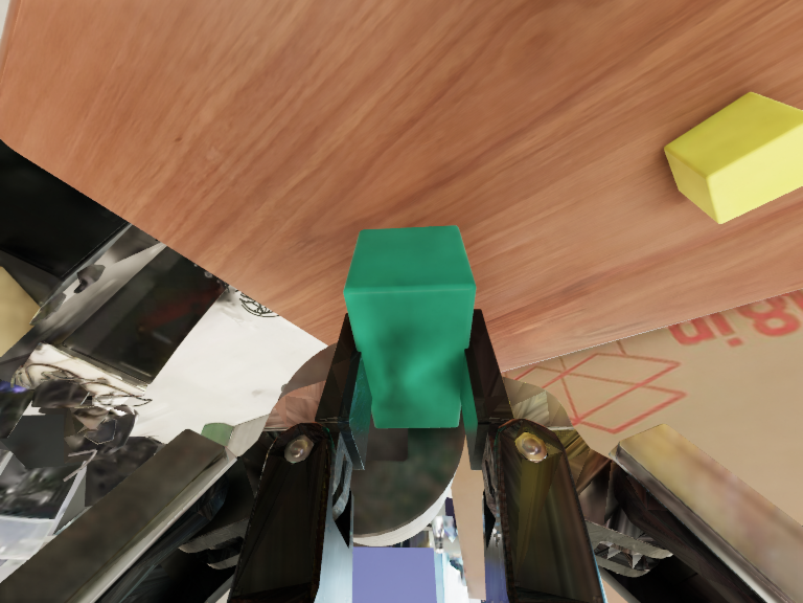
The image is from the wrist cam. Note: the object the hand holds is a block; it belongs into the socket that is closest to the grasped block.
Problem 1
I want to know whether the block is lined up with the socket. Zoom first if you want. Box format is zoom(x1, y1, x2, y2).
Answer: zoom(210, 210, 540, 540)
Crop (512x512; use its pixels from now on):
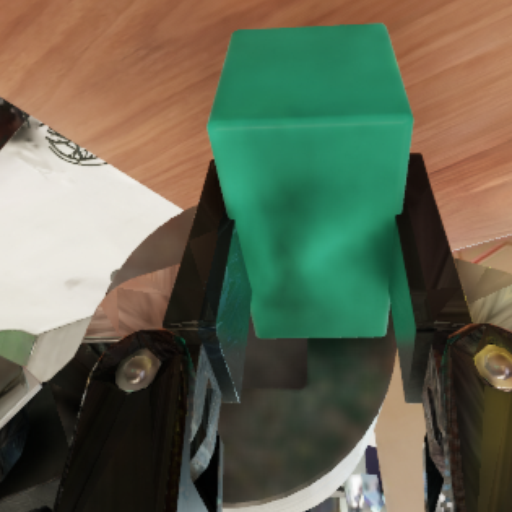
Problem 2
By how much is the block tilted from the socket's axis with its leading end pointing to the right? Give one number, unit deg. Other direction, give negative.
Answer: -1
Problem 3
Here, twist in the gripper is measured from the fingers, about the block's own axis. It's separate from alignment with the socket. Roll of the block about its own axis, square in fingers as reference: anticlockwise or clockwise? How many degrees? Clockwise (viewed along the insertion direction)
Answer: 1° anticlockwise
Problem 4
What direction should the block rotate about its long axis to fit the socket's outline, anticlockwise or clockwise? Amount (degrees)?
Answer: 1° clockwise
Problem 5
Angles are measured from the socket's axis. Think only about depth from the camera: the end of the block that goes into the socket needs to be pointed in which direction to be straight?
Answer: Away from the camera
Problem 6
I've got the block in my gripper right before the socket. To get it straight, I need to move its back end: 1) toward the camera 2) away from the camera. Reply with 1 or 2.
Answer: 1
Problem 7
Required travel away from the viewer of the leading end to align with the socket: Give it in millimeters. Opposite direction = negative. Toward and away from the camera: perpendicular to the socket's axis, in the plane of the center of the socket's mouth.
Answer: -1.5
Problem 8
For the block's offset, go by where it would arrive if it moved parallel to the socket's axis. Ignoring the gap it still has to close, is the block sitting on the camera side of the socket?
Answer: No
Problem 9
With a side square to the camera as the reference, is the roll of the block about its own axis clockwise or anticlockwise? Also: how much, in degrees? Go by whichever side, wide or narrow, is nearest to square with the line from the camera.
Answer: 1° clockwise
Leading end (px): (319,280)
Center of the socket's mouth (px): (243,314)
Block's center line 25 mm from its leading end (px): (315,211)
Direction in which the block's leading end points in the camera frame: [0.06, 0.77, 0.64]
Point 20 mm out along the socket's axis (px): (230,279)
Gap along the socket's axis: 6.4 mm
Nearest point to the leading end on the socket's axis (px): (239,304)
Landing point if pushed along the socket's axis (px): (319,291)
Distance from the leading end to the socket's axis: 19.8 mm
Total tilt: 8°
